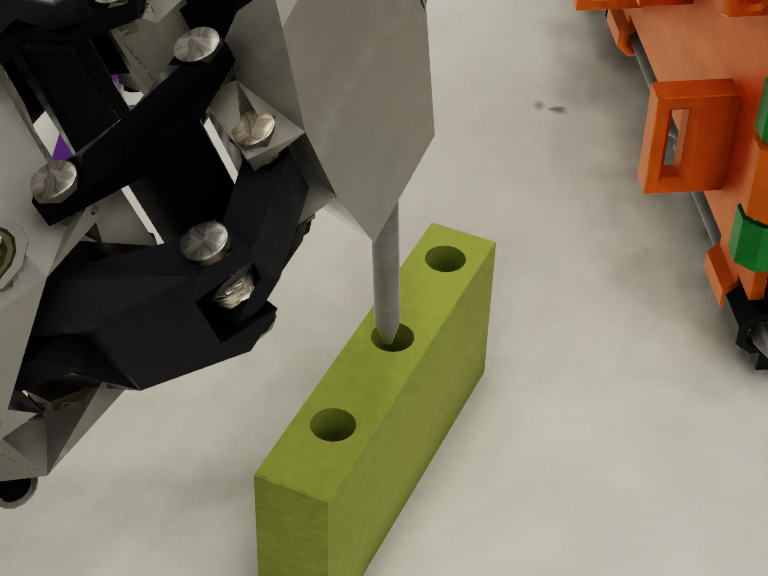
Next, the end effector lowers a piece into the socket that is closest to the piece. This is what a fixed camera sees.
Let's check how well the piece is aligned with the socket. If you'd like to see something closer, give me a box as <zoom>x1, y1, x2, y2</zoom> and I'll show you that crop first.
<zoom>250, 230, 480, 460</zoom>
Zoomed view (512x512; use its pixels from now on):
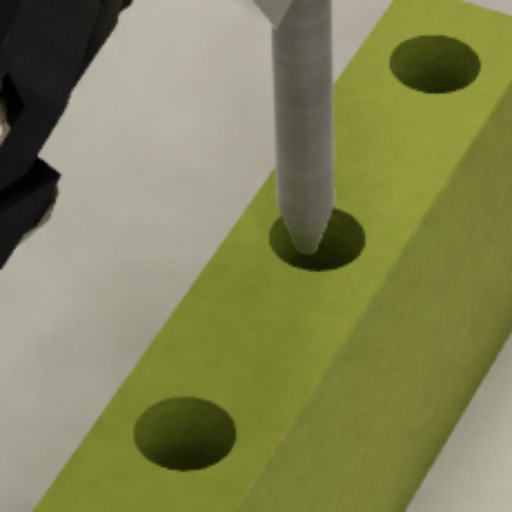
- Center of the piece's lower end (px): (307,249)
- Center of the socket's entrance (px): (317,237)
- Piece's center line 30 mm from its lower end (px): (301,29)
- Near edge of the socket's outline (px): (316,271)
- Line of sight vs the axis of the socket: 47 degrees
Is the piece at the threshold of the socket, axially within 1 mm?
No
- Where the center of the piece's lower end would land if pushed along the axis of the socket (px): (305,289)
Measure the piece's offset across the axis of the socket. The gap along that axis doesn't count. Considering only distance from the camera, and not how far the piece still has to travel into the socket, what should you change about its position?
Move it farther from the camera
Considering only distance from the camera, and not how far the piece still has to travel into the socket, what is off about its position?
It is too close to the camera
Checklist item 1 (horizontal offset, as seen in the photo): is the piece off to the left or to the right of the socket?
Left
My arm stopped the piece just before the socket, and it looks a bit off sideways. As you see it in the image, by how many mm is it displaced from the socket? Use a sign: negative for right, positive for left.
+1.0 mm
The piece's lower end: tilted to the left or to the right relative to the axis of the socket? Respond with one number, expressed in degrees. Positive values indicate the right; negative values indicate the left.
2
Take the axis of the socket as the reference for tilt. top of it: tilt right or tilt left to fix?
right
